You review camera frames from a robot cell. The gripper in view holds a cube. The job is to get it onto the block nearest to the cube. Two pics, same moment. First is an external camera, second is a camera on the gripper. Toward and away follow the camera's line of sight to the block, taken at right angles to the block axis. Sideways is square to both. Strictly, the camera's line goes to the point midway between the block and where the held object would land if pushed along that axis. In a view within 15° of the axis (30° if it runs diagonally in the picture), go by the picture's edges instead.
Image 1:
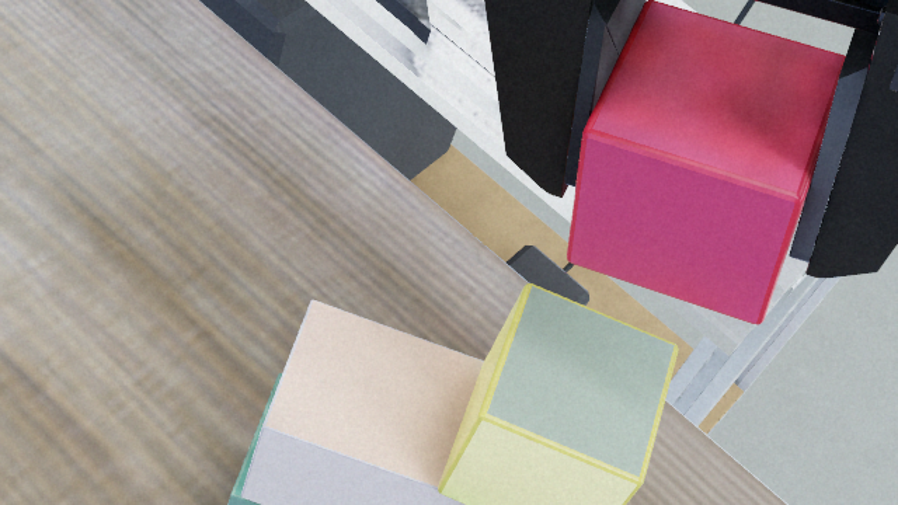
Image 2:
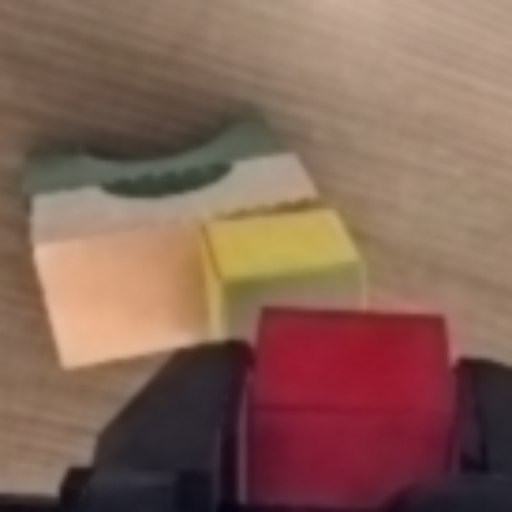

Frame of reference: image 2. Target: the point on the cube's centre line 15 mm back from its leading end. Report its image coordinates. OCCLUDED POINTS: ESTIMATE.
[348, 432]

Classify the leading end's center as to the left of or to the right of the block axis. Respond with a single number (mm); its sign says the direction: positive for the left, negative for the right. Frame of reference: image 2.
-5.7

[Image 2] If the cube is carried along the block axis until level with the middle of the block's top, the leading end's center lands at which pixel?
[309, 295]

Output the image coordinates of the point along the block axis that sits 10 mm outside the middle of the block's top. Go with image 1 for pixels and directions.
[603, 348]

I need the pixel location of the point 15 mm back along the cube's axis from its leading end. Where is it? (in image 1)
[703, 162]

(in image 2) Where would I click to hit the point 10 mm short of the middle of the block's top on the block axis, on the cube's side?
[306, 363]

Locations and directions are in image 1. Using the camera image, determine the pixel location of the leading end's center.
[688, 226]

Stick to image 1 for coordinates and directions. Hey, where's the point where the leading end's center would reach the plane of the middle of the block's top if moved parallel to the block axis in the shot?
[613, 342]

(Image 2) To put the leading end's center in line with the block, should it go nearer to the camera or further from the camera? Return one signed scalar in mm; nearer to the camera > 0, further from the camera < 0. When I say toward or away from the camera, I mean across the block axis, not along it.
-8.0

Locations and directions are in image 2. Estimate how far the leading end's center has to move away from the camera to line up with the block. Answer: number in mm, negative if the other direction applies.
8.0

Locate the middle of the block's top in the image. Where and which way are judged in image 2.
[297, 339]

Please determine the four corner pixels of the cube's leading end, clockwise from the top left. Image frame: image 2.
[259, 303], [446, 312], [430, 454], [258, 446]

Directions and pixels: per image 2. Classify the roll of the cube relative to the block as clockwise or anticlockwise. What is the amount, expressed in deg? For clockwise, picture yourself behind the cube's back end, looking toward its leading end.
5° clockwise

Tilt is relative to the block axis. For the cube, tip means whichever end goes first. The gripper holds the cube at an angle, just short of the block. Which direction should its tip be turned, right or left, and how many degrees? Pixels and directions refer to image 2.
Left, 13 degrees

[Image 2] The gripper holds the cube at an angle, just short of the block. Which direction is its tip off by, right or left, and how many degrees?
Right, 13 degrees

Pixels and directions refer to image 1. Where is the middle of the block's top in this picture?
[583, 378]

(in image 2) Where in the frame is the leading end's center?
[348, 382]

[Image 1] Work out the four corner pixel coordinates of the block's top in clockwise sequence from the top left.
[526, 278], [682, 343], [645, 485], [477, 415]
